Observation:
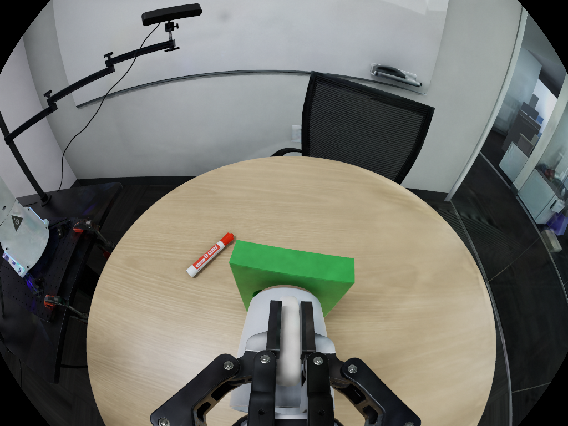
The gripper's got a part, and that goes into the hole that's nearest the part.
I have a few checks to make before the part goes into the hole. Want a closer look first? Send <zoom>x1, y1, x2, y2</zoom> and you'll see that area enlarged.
<zoom>180, 176, 430, 426</zoom>
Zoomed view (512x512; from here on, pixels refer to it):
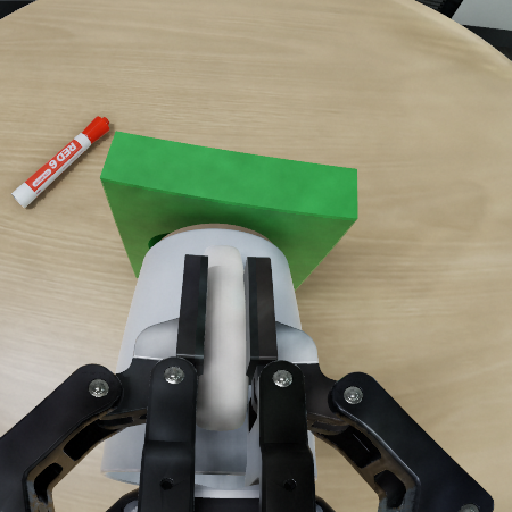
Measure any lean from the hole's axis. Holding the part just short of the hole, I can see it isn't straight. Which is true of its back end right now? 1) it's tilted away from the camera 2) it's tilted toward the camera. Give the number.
2
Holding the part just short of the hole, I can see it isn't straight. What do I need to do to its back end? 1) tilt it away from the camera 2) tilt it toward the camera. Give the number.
1
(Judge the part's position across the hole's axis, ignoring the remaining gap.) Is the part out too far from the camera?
No
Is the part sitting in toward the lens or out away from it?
in
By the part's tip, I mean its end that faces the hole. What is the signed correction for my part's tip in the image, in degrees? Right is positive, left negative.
6°
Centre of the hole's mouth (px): [212, 257]
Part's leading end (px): [215, 261]
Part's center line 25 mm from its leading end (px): [214, 299]
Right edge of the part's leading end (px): [278, 264]
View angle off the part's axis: 56°
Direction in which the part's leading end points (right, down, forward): [0.03, -0.53, 0.85]
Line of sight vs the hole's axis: 72°
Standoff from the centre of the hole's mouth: 12 mm
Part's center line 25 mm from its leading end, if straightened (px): [208, 303]
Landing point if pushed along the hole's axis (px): [219, 241]
